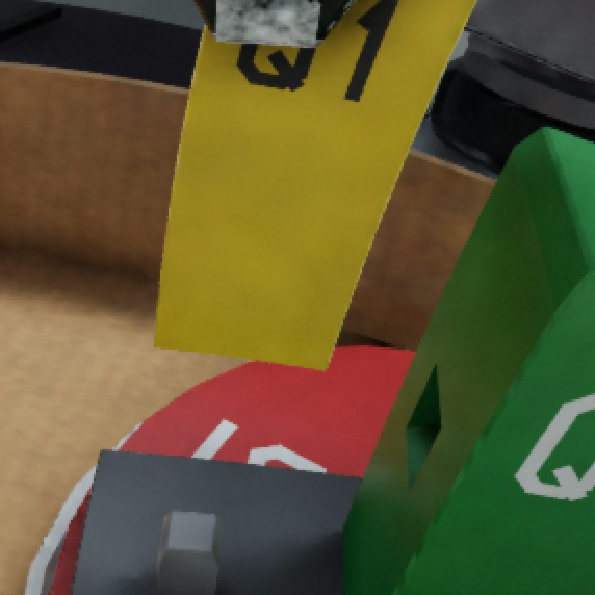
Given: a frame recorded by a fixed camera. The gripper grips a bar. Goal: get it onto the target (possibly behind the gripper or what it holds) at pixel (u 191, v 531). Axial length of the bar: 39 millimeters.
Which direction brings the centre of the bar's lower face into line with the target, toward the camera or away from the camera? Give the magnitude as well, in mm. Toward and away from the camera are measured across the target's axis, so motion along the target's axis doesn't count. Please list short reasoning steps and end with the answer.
Bottom at [250, 305], target at [191, 531]
Gap along the axis ≈ 25.1 mm
Pushed straight on, it lands at [218, 484]
Its miss has a component of 49.1 px away from the camera
Scale that way ≈ 7.63 px/mm
Offset = 49.1 / 7.63 = 6.4 mm
Answer: Toward, 6.4 mm

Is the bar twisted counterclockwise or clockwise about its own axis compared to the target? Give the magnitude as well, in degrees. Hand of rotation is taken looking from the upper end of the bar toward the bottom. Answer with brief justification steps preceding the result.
Across its bottom, its midline runs from [169, 294] to [330, 318]
Matched to the target, that would run from [169, 294] to [330, 318]
So it's rolled about 0°
Answer: 0 degrees

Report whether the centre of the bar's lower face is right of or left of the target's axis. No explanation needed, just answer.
Right

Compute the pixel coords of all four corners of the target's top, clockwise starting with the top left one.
[167, 506], [221, 511], [216, 556], [160, 552]

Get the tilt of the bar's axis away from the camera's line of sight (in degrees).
51 degrees
